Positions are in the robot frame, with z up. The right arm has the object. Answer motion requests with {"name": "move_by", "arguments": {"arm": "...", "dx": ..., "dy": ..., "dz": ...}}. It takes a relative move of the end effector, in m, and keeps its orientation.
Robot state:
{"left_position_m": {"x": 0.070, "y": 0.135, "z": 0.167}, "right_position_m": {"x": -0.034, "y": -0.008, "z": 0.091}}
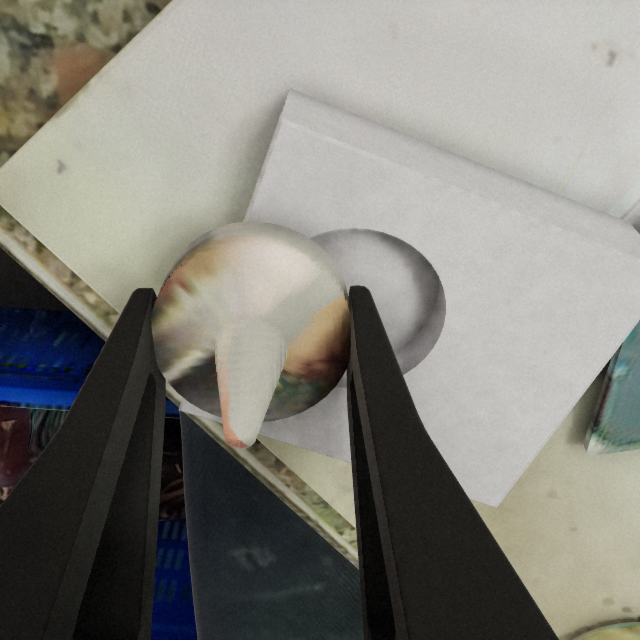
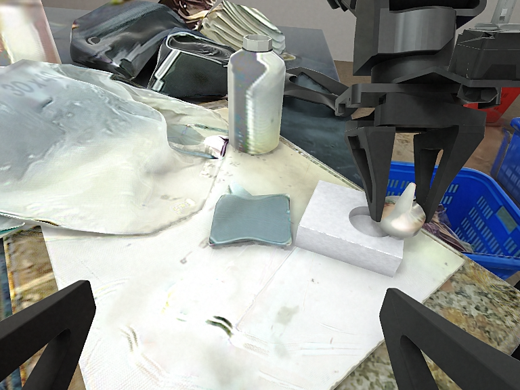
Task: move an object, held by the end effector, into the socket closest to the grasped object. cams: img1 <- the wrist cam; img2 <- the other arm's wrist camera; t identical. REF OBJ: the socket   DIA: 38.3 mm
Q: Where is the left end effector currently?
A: {"x": 0.070, "y": 0.135, "z": 0.167}
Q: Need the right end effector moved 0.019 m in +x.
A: {"name": "move_by", "arguments": {"arm": "right", "dx": 0.019, "dy": 0.000, "dz": 0.000}}
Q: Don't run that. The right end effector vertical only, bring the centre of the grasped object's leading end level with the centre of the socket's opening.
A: {"name": "move_by", "arguments": {"arm": "right", "dx": 0.000, "dy": 0.000, "dz": -0.004}}
